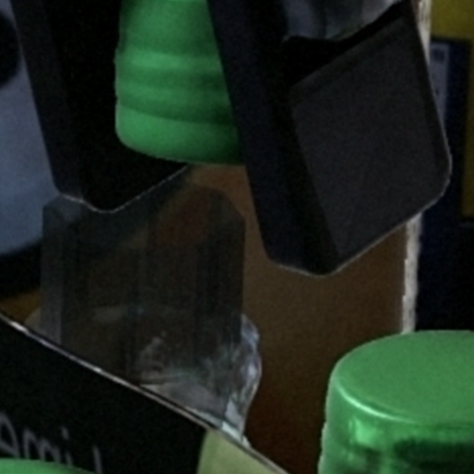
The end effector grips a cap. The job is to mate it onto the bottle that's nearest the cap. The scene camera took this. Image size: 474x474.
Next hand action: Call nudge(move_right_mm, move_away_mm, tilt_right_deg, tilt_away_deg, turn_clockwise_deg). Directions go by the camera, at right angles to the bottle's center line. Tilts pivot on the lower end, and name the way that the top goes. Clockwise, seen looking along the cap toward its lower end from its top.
nudge(-9.7, 4.9, 0, -11, 0)

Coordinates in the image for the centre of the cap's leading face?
[239, 144]

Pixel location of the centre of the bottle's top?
[143, 213]

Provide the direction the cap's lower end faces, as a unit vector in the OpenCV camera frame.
[-0.04, 0.98, 0.20]

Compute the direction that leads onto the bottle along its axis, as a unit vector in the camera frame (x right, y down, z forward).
[-0.04, 0.92, 0.38]

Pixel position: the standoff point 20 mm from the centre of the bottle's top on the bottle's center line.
[148, 34]

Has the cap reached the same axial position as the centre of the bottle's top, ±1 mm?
No

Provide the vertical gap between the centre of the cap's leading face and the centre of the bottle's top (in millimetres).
10

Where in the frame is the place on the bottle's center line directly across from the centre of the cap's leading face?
[146, 123]

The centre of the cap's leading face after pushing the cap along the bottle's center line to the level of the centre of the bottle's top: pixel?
[236, 234]

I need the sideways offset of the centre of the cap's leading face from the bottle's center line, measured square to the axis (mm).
11
